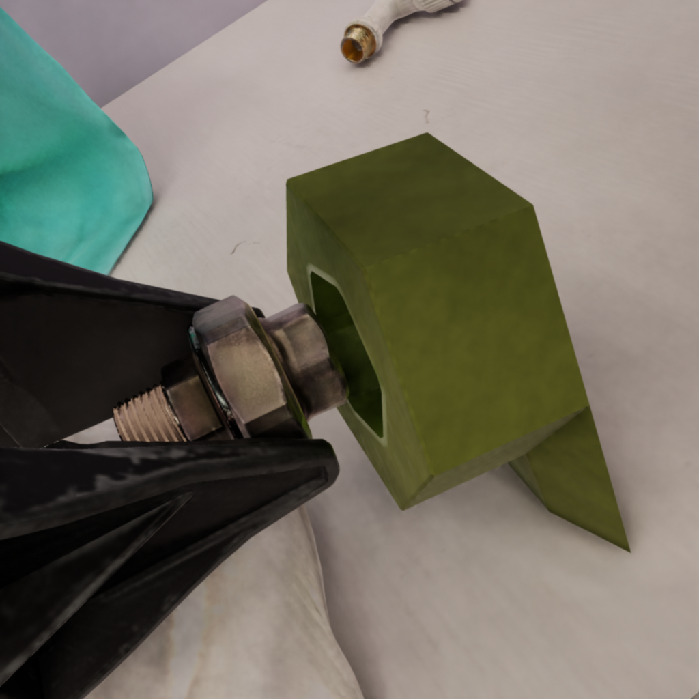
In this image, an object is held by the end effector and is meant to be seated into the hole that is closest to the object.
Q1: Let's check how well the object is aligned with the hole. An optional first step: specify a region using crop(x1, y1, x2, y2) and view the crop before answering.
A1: crop(30, 190, 400, 560)
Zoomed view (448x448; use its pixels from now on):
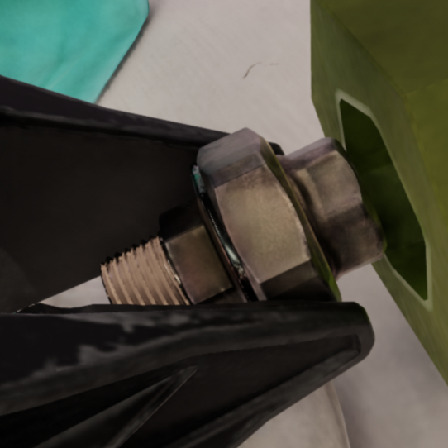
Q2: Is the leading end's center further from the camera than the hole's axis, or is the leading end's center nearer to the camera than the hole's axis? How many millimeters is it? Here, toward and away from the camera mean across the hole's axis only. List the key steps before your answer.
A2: Leading end at [360, 193], hole at [382, 199]
Gap along the axis ≈ 4.4 mm
Pushed straight in, it lands at [380, 185]
Its miss has a component of 3.1 px nearer to the camera
Scale that way ≈ 1.05 px/mm
Offset = 3.1 / 1.05 = 3.0 mm
Final answer: nearer, 3.0 mm
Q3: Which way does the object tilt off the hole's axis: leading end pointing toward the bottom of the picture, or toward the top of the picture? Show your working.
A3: Leading end at [360, 193]
30 mm back along its center line: [224, 257]
If it were straight, that would be at [220, 248]
The difference has a component of 9.8 px toward the bottom of the picture
At about 5.08 px/mm, that's 9.8 / 5.08 = 1.9 mm
Its rear end leans asin(1.9 / 30) = 4° that way, so its leading end points toward the top of the picture
Final answer: up
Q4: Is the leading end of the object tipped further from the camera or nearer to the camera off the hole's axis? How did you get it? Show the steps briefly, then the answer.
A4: If it were straight, the object would be seen about 79° from end-on
It's seen about 84° from end-on
Its rear end leans 84 - 79 = 5° further from the camera, so its leading end points nearer to the camera
Final answer: nearer
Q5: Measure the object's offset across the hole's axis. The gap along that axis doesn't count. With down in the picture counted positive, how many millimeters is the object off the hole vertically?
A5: -2.8 mm
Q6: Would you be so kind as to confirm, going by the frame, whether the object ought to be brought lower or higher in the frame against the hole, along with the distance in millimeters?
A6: Lower, 2.8 mm
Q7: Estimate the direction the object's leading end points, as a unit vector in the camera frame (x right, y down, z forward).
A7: [0.89, -0.43, 0.13]
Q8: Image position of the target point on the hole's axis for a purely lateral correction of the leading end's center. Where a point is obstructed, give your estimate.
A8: [362, 206]
